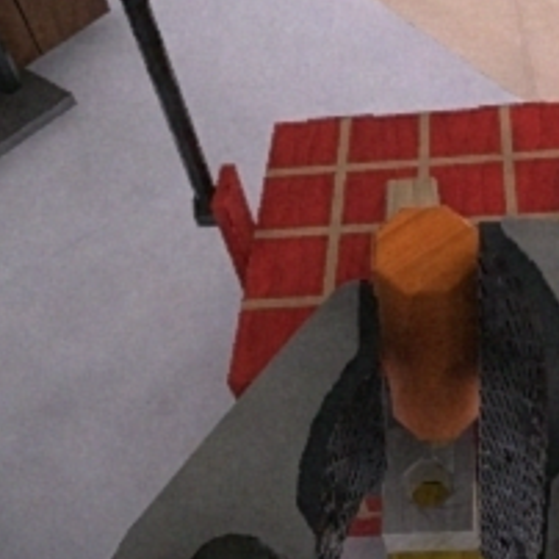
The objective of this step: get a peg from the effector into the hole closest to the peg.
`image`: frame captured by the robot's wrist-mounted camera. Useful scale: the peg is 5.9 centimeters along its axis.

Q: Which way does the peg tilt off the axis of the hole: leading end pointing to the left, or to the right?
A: left
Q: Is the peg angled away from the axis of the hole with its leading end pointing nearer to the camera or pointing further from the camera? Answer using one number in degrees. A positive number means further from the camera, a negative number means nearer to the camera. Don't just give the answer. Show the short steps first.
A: If it were straight, the peg would be seen about 30° from end-on
It's seen about 22° from end-on
Its rear end leans 30 - 22 = 8° nearer to the camera, so its leading end points further from the camera
Final answer: 8
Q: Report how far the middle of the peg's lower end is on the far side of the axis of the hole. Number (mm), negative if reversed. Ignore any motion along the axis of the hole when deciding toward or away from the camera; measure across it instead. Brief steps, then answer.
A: Leading end at x=439, y=439, hole at x=428, y=484
Gap along the axis ≈ 11.8 mm
Pushed straight in, it lands at x=445, y=473
Its miss has a component of 6.8 px further from the camera
Scale that way ≈ 5.24 px/mm
Offset = 6.8 / 5.24 = 1.3 mm
Final answer: 1.3
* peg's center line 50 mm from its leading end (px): x=428, y=284
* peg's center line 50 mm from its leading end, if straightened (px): x=403, y=242
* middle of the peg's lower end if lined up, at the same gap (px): x=420, y=450
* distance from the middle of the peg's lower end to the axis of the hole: 3.7 mm
